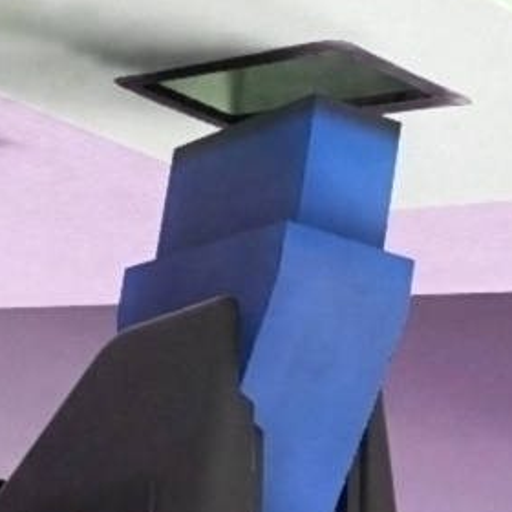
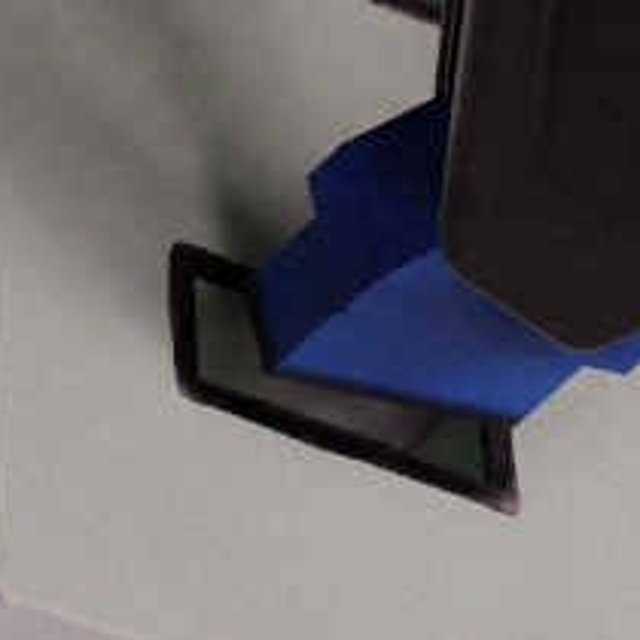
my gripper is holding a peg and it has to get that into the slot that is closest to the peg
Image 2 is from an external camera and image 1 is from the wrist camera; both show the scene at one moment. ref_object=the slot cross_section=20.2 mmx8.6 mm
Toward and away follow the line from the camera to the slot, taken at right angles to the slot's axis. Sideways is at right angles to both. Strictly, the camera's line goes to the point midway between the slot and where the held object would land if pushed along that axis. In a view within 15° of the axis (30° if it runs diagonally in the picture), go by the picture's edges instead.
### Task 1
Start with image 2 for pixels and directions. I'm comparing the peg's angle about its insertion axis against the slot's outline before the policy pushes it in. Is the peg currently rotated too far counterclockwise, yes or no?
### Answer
Yes.
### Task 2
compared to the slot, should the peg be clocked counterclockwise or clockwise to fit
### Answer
clockwise
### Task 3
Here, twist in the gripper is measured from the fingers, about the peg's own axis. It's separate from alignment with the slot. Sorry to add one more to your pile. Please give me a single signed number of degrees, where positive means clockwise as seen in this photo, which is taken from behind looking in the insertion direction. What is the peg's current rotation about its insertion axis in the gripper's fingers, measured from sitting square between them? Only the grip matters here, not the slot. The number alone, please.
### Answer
-14
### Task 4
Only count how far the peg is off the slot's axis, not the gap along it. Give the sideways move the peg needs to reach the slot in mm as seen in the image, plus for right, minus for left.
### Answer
-1 mm
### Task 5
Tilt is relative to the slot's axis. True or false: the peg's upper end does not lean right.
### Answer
false
